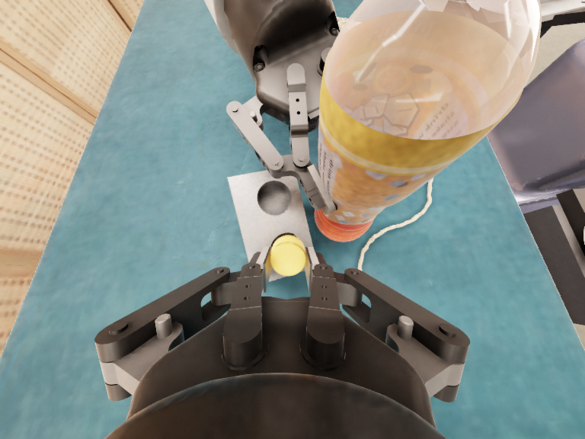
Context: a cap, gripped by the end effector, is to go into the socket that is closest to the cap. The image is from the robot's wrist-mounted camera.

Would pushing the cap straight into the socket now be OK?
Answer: Not yet. Tilt the cap's rear end 12° right and 11° up in the image, pivoting on its leading end. Then guide it straight in.

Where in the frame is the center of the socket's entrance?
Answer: x=287, y=249

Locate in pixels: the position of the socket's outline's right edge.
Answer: x=304, y=249

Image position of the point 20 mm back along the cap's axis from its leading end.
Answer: x=288, y=259

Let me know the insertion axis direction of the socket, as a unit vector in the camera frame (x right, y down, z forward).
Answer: [-0.22, 0.02, 0.98]

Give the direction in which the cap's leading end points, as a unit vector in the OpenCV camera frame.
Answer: [-0.01, -0.17, 0.99]

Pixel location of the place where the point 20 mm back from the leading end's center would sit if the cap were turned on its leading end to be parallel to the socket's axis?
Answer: x=293, y=255

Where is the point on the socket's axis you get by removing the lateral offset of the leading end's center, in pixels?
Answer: x=289, y=251
